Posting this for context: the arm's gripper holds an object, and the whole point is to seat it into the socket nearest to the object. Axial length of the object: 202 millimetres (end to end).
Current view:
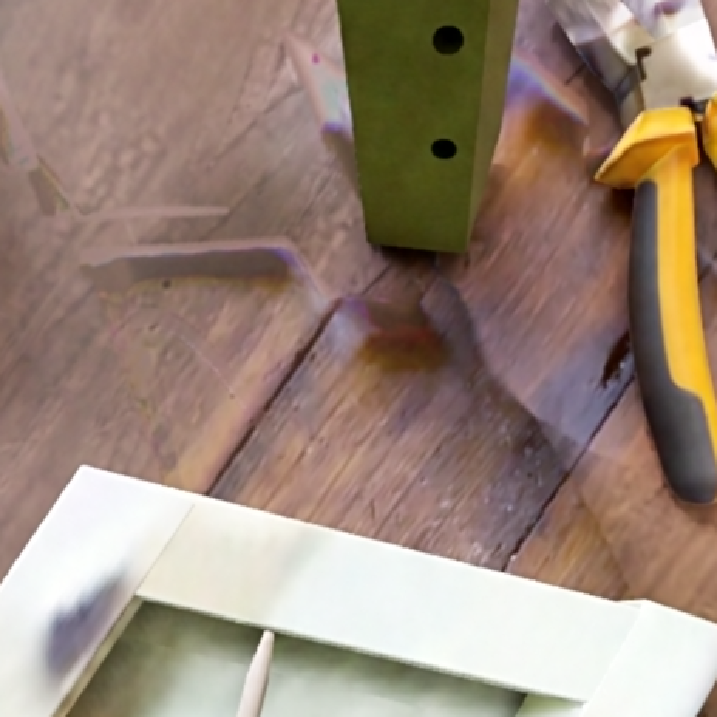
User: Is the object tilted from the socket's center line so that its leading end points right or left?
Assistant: Left
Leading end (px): (269, 632)
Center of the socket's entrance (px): (447, 40)
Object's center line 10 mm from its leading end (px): (260, 671)
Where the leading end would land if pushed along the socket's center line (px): (440, 39)
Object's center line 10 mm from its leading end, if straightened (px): (258, 671)
